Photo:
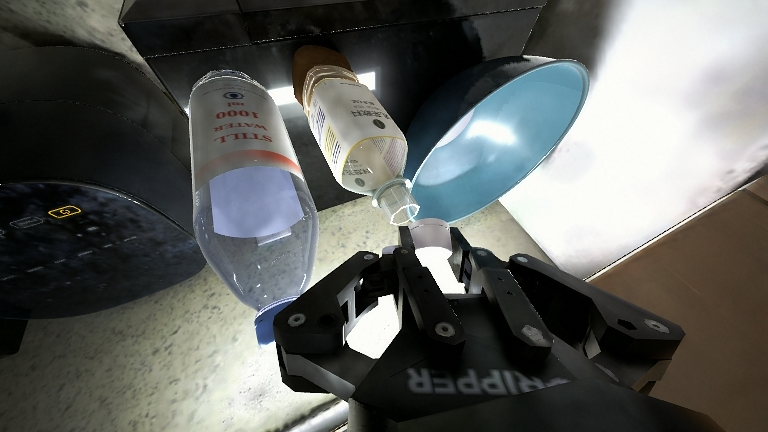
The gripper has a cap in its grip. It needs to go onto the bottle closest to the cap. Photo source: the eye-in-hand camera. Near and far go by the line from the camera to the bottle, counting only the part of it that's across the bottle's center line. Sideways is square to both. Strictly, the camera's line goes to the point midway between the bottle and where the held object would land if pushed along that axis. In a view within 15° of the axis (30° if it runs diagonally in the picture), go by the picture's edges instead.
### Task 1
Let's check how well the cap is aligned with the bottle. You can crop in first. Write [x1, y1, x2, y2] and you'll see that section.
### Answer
[360, 170, 460, 270]
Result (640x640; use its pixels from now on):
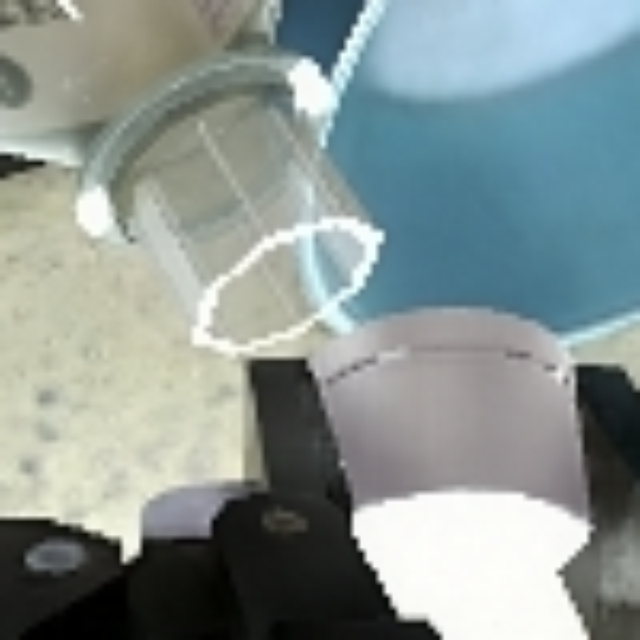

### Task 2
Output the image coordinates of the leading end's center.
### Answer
(434, 377)

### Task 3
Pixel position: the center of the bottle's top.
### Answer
(286, 288)

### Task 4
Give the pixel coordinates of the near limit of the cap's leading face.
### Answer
(407, 309)

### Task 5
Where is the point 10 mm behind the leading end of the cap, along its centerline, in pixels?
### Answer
(442, 459)

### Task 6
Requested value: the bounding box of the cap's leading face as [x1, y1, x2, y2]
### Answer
[300, 306, 570, 439]

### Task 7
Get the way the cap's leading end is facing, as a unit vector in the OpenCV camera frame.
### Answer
[0.01, -0.84, 0.54]

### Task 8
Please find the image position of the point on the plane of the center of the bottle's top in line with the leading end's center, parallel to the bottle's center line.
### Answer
(364, 269)

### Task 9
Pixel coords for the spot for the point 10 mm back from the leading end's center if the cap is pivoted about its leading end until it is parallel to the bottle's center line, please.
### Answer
(482, 452)

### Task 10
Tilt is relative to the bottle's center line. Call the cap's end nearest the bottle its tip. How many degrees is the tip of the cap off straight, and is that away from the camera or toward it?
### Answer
11°, away from the camera

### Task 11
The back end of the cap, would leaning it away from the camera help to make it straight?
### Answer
Yes

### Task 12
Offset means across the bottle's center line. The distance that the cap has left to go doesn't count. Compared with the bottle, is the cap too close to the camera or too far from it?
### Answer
Too far

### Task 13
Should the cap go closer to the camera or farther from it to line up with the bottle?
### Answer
Closer

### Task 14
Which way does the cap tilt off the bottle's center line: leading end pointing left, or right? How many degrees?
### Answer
24 degrees right
